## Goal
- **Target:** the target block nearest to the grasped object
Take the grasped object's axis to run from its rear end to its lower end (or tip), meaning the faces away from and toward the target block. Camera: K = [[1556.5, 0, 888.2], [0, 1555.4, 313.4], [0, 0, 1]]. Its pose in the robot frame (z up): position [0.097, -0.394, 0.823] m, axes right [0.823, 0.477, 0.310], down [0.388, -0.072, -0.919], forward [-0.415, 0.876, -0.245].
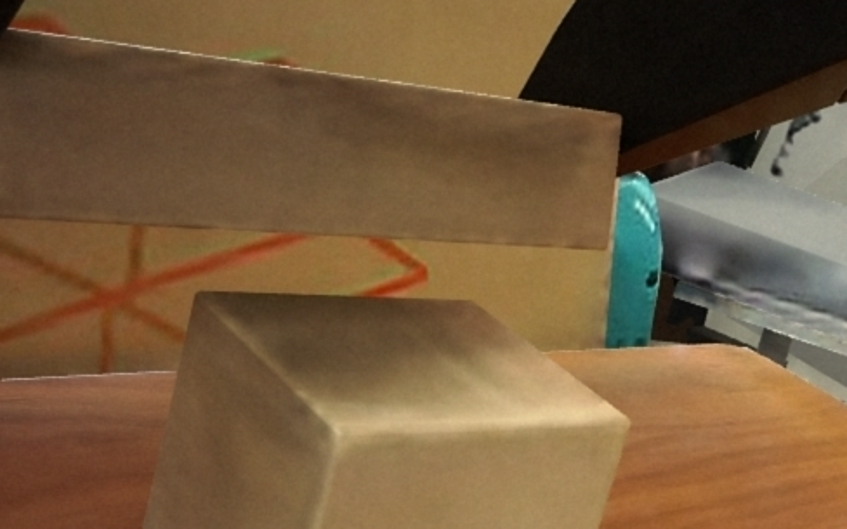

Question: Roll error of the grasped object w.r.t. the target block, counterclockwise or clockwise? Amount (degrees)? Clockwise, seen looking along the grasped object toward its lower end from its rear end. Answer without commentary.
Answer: 0 degrees
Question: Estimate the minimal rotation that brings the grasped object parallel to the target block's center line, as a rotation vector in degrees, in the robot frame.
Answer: [3, 13, 0]
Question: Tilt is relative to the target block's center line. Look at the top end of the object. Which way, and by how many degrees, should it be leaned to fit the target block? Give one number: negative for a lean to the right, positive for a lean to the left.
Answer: -7°
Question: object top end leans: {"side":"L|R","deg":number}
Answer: {"side":"L","deg":7}
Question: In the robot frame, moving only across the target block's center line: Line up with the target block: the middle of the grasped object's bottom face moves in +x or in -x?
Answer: +x
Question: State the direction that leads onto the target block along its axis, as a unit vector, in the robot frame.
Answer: [0.00, 0.00, -1.00]
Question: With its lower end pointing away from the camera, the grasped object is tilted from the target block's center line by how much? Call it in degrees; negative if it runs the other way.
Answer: -11
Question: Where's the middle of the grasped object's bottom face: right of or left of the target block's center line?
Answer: Left
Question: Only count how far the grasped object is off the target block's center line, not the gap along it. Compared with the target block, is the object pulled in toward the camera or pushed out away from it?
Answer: Pushed out
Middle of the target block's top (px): [415, 355]
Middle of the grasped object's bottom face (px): [264, 215]
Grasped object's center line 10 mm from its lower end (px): [275, 111]
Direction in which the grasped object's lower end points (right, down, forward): [-0.14, 0.98, 0.11]
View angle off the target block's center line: 70 degrees
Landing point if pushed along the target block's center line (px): [252, 271]
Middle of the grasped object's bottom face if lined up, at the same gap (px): [430, 297]
